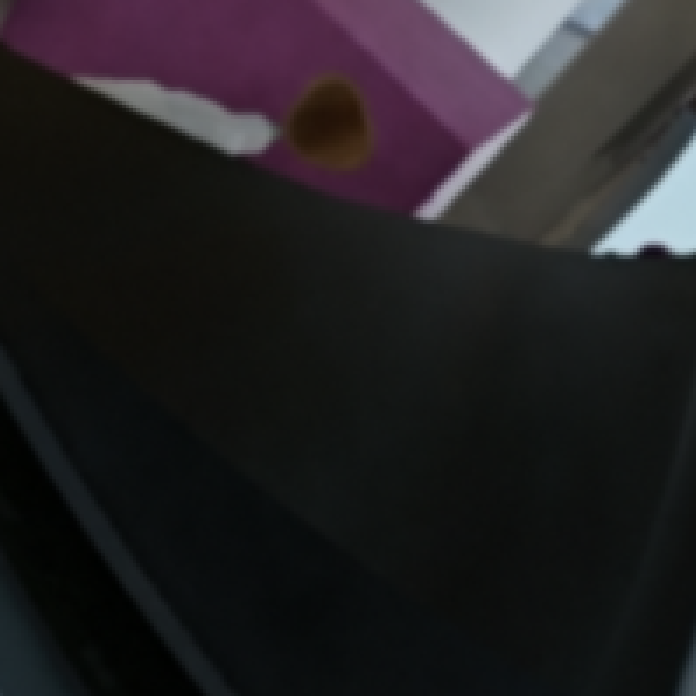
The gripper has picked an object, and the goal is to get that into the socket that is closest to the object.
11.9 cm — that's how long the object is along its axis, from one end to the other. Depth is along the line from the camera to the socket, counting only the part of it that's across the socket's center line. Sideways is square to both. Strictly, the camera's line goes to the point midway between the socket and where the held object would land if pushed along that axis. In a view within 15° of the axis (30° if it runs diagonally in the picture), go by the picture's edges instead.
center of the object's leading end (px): (279, 131)
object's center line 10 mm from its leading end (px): (231, 134)
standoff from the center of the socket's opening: 14.3 mm
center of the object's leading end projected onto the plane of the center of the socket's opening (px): (324, 118)
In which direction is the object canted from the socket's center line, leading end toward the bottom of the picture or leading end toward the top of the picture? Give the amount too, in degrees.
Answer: down, 7.9°
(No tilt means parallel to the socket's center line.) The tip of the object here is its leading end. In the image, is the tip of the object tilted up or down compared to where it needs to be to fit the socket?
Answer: down
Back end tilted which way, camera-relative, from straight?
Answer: Away from the camera.
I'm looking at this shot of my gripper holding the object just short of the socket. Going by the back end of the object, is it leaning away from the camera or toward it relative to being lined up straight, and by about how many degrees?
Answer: Away from the camera, 6.8°
